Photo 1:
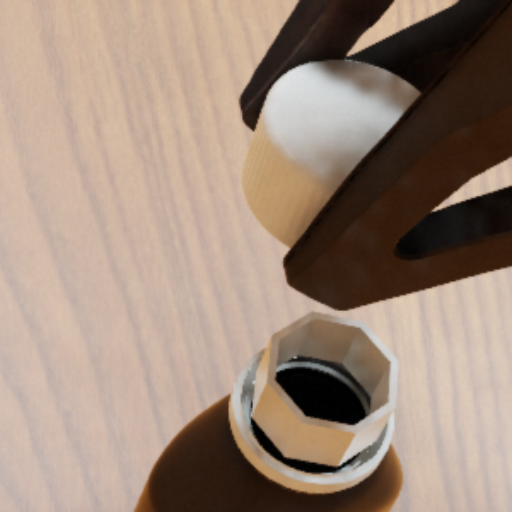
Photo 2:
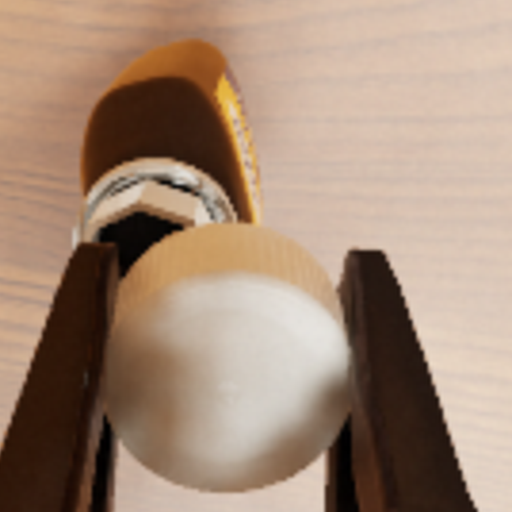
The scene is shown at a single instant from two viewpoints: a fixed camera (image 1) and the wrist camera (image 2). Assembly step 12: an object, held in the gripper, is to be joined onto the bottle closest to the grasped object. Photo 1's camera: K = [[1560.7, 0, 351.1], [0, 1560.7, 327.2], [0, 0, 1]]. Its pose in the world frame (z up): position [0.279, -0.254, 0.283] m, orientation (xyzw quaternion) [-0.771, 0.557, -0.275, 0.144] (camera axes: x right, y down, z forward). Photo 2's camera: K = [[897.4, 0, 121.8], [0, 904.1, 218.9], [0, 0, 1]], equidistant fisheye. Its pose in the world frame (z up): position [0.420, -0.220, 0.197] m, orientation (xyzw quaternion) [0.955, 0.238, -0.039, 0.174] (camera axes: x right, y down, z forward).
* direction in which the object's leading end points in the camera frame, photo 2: [0.10, -0.32, 0.94]
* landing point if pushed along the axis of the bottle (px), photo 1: (287, 300)

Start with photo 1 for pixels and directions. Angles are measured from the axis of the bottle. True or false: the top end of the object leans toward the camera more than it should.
False

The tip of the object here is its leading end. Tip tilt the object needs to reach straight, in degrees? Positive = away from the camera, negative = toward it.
+3°
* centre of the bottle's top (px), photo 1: (333, 371)
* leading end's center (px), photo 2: (226, 332)
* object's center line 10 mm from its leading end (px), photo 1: (349, 149)
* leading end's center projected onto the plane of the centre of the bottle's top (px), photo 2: (236, 246)
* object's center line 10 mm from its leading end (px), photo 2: (227, 369)
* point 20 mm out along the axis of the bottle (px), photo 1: (365, 308)

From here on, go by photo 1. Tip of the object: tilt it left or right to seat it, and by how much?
Left by 2°
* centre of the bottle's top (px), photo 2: (145, 272)

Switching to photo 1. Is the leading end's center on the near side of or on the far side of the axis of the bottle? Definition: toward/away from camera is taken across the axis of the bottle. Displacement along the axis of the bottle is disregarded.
far side

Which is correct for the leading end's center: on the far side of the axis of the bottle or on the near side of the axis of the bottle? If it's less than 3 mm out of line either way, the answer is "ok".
far side
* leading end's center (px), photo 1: (333, 191)
